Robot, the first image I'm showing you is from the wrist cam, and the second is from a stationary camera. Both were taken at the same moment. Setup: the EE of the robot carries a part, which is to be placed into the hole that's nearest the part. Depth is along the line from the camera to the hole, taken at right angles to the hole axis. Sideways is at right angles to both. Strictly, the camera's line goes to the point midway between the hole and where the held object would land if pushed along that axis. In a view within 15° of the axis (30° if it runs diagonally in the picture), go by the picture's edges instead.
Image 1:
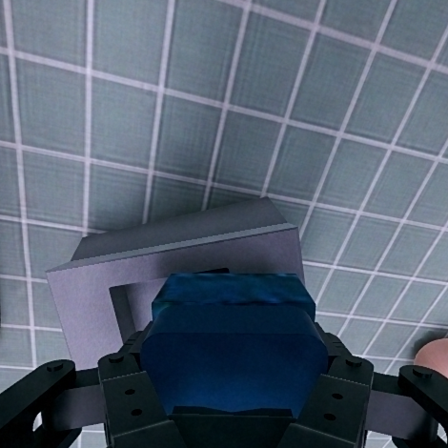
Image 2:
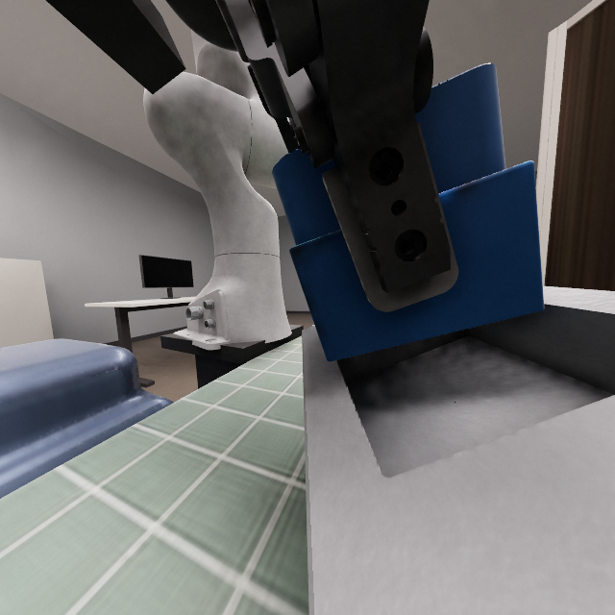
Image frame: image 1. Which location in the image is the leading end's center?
(232, 330)
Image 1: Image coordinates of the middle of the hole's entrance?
(179, 334)
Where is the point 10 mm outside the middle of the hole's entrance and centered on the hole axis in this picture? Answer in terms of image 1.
(176, 342)
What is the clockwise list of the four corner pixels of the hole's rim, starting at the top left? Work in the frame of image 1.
(108, 287), (228, 267), (247, 379), (136, 394)
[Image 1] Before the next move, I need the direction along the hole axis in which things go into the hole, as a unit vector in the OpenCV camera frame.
[0.04, -0.23, 0.97]
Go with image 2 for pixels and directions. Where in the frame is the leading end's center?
(395, 310)
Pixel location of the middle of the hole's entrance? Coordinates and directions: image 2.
(436, 340)
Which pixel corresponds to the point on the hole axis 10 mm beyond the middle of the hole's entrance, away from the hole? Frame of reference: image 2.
(428, 312)
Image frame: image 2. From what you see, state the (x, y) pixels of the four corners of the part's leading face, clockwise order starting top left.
(328, 310), (434, 279), (547, 310), (326, 363)
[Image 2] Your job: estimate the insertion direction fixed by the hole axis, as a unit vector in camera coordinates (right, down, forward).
[0.38, 0.90, 0.19]
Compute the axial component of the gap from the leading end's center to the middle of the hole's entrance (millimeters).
3.7 mm
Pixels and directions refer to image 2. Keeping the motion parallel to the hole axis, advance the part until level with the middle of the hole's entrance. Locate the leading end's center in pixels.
(397, 317)
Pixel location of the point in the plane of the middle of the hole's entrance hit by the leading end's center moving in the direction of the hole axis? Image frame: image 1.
(232, 328)
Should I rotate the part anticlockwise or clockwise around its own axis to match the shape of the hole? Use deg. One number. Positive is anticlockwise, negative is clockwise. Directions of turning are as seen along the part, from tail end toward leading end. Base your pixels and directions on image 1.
9
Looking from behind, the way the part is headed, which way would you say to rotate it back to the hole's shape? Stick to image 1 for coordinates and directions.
Counterclockwise.
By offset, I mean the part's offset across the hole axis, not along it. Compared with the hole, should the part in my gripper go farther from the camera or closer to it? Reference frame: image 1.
It should go farther from the camera.
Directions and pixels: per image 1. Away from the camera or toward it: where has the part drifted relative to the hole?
Toward it
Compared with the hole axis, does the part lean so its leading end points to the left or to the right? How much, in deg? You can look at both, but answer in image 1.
0°
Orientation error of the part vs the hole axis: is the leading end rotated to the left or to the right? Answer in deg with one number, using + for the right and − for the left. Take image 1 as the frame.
0
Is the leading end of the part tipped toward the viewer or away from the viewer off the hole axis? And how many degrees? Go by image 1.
toward, 4°
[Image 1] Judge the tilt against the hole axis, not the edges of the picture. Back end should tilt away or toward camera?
toward
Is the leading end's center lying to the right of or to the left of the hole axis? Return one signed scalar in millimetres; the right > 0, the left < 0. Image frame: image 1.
27.2
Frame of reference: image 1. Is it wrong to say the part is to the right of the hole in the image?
No
